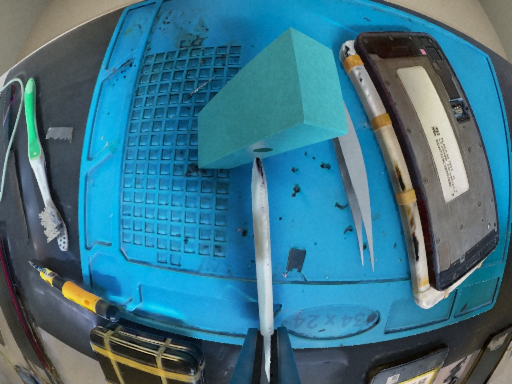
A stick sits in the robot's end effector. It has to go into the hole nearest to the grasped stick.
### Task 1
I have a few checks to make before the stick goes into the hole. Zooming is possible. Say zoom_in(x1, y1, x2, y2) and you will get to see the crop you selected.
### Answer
zoom_in(200, 120, 300, 220)
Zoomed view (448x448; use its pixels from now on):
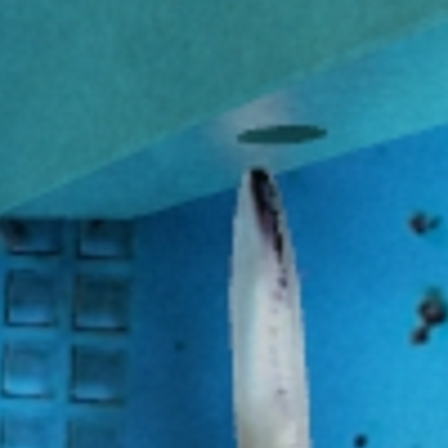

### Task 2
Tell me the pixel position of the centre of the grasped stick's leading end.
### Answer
(257, 168)

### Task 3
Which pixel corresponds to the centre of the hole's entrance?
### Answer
(281, 135)

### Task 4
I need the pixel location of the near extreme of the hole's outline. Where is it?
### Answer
(281, 125)

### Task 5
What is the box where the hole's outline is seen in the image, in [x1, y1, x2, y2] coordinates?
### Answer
[236, 125, 327, 144]

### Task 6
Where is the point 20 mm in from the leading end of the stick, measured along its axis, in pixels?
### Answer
(271, 409)

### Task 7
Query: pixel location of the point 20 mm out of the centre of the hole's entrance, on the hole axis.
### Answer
(298, 410)

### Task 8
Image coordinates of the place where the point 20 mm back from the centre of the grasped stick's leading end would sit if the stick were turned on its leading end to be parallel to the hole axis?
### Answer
(271, 413)

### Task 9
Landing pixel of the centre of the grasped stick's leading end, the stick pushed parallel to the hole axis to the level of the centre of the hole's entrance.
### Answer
(256, 160)

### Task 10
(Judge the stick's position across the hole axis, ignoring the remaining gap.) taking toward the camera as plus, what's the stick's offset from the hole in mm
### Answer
-9.1 mm

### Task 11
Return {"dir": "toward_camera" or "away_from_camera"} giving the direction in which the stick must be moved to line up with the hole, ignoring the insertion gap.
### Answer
{"dir": "toward_camera"}

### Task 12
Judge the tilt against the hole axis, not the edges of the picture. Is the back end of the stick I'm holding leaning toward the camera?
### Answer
No.

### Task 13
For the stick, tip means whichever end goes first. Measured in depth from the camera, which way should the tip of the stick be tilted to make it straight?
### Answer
Away from the camera
